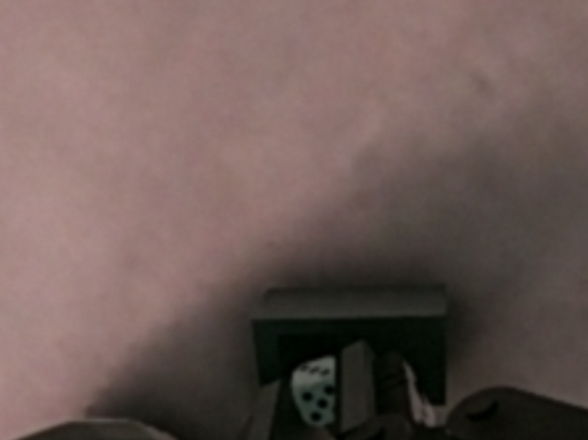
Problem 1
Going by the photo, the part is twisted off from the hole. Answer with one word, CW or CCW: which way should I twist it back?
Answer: CW

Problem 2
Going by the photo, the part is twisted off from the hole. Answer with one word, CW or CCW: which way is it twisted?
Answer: CCW

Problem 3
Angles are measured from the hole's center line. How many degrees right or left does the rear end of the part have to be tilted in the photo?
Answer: 6° left.

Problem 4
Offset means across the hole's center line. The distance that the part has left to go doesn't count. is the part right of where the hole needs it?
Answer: yes

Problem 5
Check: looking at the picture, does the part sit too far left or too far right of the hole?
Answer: Too far right

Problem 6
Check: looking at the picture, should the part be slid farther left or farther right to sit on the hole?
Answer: Farther left

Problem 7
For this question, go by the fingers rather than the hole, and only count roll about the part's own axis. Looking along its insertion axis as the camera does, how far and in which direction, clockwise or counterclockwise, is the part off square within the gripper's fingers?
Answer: It's 8° clockwise off square in the fingers.
